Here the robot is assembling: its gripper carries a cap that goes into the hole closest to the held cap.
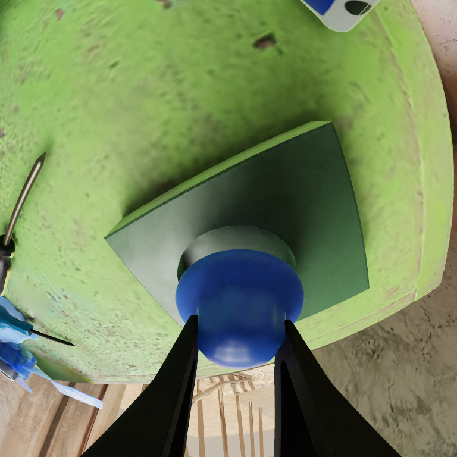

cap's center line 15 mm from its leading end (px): (239, 329)
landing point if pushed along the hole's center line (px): (238, 279)
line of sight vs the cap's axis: 45.7°
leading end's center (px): (239, 302)
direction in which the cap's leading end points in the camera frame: [0.04, -0.45, 0.89]
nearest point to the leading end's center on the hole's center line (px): (238, 303)
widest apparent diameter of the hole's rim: 119 px
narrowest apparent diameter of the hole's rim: 93 px
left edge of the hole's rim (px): (178, 282)
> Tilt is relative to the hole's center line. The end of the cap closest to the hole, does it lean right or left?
It leans right.
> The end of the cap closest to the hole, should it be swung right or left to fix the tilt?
It should be swung left.
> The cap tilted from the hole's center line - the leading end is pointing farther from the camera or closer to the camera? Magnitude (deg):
0.0°
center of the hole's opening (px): (237, 279)
